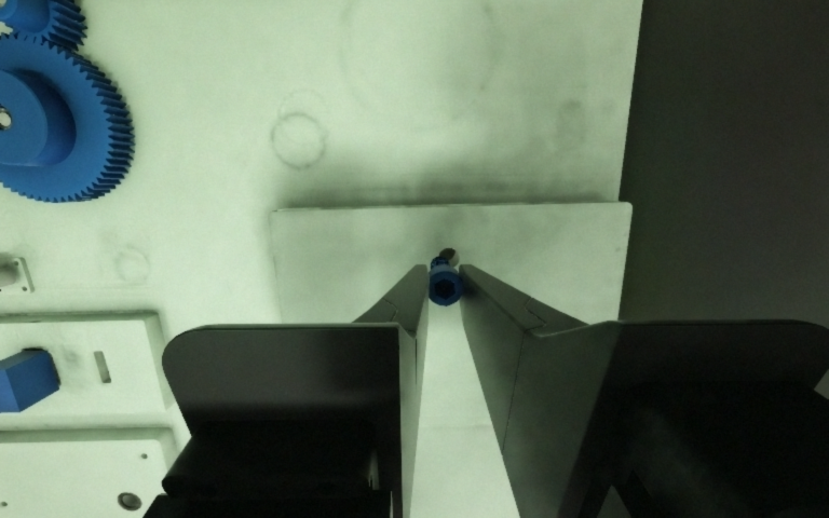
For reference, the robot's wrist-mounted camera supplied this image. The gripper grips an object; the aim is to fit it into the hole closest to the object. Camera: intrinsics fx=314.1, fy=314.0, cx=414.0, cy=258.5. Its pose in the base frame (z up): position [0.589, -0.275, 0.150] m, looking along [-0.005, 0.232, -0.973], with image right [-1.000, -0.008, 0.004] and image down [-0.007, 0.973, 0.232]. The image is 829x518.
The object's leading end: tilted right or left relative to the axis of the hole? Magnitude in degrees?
right, 1 degree
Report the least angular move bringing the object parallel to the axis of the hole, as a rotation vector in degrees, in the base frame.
[2, -1, 0]
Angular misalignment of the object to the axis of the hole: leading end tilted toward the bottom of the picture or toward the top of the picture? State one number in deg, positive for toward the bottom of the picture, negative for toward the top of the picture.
-2
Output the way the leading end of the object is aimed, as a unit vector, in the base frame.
[-0.02, -0.03, -1.00]
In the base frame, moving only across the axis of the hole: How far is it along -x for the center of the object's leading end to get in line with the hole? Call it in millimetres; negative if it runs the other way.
4.2
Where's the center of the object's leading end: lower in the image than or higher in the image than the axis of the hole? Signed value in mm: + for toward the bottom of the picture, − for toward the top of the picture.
2.0
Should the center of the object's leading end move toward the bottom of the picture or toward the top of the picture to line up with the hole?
up
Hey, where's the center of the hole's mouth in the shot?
[448, 258]
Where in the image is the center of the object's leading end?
[439, 265]
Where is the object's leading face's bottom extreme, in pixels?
[439, 274]
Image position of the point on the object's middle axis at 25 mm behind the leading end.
[444, 286]
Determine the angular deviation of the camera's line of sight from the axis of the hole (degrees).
15 degrees
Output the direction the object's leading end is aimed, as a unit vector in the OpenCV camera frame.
[0.02, -0.26, 0.96]
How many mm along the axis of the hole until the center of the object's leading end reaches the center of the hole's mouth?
Can't tell exactly when looking along the axis: probably 1 to 15 mm. A side view would help.
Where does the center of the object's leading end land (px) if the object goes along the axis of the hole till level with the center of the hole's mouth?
[439, 262]
